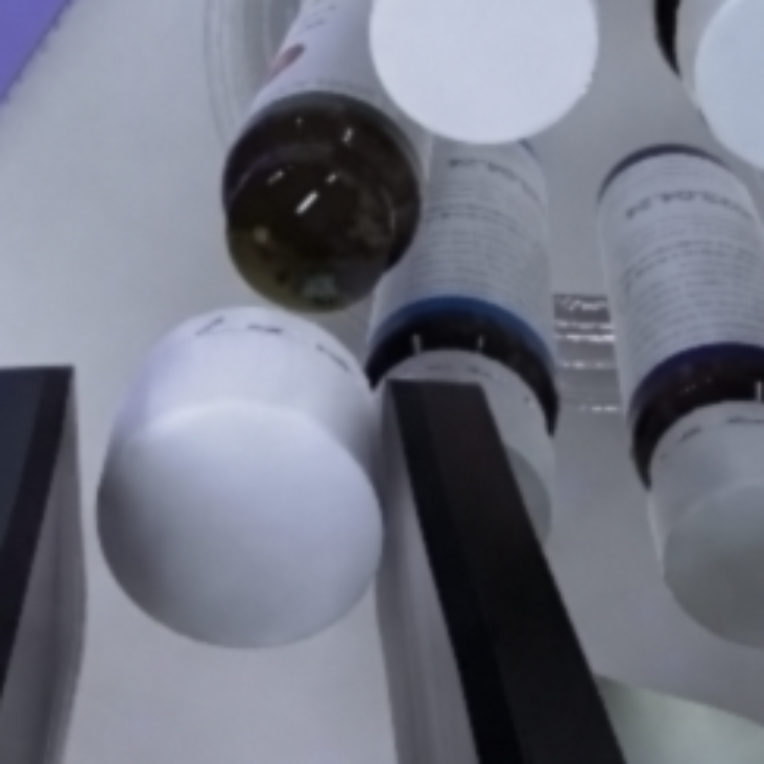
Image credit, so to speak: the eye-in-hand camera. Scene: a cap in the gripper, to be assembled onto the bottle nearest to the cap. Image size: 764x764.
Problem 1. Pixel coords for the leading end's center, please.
(252, 415)
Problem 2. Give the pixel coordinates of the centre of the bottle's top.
(306, 241)
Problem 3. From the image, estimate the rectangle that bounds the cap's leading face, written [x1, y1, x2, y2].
[131, 306, 375, 521]
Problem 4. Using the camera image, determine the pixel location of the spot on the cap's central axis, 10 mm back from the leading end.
(242, 499)
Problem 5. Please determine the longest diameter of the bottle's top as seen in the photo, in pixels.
168
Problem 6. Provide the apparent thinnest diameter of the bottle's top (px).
143
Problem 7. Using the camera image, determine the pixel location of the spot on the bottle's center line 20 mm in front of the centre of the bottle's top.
(271, 351)
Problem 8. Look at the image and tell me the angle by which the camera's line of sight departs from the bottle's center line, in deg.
32
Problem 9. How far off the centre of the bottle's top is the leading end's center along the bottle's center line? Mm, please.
31 mm
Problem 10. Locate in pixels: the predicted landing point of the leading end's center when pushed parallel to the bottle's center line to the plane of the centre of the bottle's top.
(311, 227)
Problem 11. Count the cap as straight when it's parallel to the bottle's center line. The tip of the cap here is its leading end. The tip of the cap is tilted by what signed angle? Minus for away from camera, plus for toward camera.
-5°
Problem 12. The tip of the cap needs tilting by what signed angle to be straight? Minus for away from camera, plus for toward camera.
+5°
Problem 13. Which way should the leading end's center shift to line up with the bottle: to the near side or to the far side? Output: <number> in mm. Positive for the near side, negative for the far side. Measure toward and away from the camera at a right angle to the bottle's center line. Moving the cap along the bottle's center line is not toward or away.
-2
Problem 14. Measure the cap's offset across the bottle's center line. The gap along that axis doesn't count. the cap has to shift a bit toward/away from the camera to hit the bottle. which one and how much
away, 2 mm
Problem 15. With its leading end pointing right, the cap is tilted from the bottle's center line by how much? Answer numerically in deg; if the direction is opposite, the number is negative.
-7
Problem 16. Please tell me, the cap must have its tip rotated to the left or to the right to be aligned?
To the right.
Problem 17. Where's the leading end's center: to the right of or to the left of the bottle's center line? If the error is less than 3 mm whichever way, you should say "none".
none
